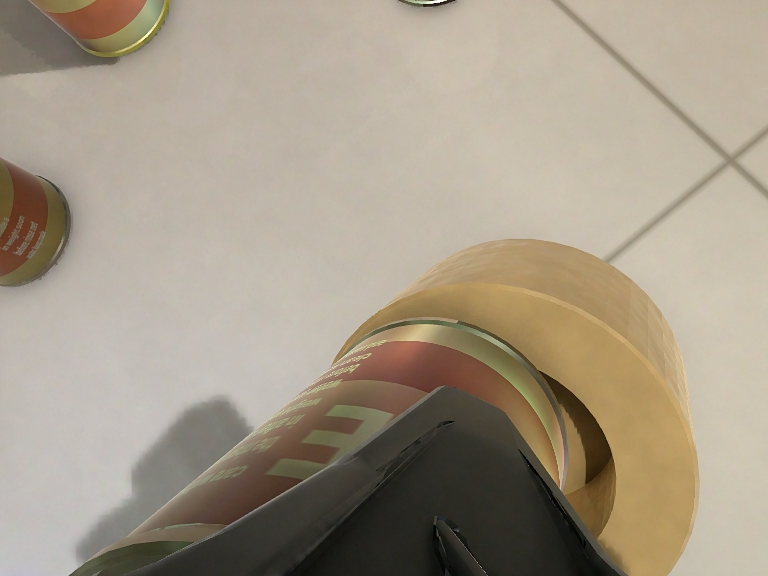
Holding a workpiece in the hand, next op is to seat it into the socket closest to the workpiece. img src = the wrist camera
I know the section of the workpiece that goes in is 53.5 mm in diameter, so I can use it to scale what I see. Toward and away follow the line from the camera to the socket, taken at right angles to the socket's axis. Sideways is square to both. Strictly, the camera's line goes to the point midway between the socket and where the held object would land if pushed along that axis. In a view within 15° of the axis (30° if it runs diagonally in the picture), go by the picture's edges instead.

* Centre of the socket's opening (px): (488, 468)
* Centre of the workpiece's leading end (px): (437, 438)
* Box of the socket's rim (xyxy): [376, 354, 616, 573]
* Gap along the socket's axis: 12.5 mm
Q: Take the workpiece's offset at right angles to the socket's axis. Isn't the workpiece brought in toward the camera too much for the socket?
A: Yes
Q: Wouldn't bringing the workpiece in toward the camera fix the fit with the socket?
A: No
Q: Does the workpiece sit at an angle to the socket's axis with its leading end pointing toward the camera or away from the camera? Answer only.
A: Away
